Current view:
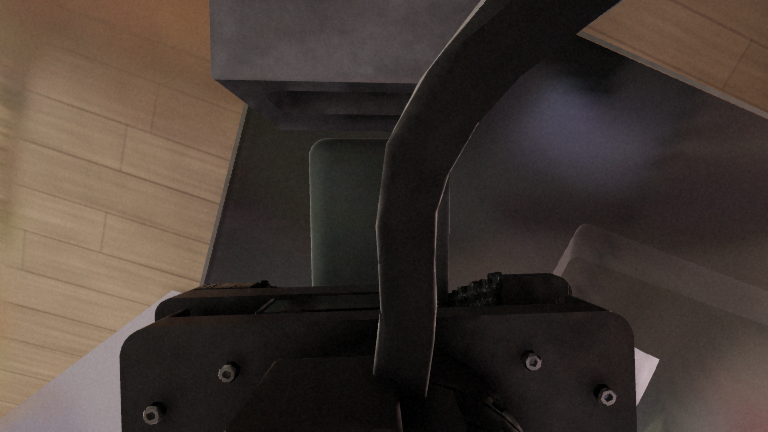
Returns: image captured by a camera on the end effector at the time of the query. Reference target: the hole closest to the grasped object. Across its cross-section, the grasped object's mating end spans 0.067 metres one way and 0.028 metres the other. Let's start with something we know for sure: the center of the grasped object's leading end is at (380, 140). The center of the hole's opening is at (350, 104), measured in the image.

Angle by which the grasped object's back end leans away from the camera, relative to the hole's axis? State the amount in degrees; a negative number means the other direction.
1
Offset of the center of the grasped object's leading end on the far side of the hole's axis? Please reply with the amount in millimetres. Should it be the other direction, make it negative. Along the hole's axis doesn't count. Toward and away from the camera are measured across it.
10.2
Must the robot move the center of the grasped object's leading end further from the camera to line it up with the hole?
no
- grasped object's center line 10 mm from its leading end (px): (380, 160)
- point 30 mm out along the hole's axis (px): (350, 171)
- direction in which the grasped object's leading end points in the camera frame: [0.00, -1.00, -0.08]
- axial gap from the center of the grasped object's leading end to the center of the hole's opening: 13.7 mm
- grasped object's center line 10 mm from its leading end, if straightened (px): (380, 160)
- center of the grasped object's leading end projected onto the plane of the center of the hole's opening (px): (380, 111)
